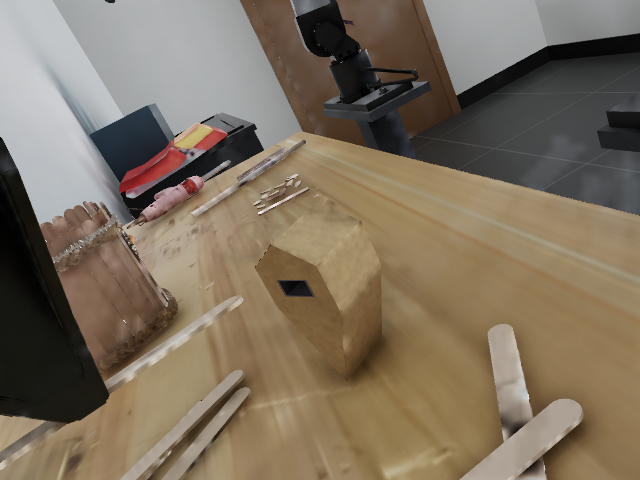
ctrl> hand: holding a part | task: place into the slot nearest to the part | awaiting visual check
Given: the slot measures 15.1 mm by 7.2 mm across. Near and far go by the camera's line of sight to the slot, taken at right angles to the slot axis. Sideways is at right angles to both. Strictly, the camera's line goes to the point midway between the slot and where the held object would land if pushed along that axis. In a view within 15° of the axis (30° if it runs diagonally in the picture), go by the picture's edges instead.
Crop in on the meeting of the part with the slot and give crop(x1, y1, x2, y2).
crop(120, 190, 350, 420)
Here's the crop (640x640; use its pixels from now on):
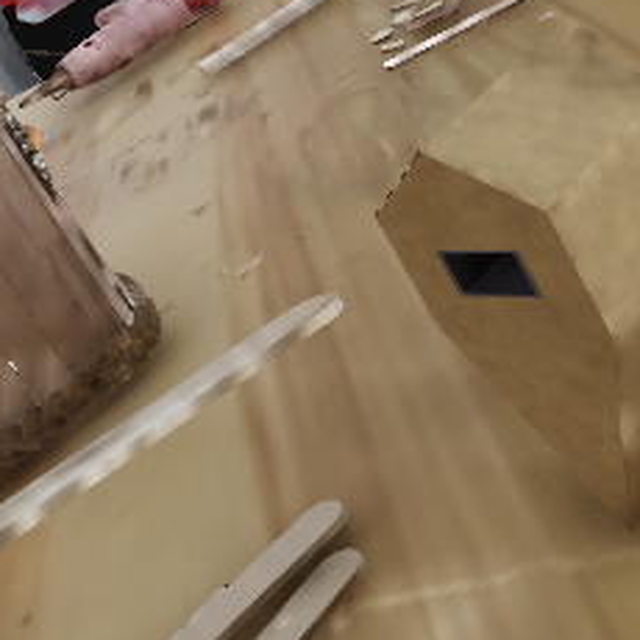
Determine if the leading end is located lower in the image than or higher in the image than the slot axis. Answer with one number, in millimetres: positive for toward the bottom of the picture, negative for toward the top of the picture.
-12.4
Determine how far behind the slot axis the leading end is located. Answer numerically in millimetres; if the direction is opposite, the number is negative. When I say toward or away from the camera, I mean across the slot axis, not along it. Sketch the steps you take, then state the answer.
Leading end at (334, 297), slot at (487, 274)
Gap along the axis ≈ 17.5 mm
Pushed straight in, it lands at (415, 221)
Its miss has a component of 14.7 px away from the viewer
Scale that way ≈ 3.77 px/mm
Offset = 14.7 / 3.77 = 3.9 mm
=> 3.9
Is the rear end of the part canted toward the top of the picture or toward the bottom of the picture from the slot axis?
Up
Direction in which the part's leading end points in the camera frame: [0.66, -0.45, 0.60]
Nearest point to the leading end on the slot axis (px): (409, 354)
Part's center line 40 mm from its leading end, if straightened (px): (109, 510)
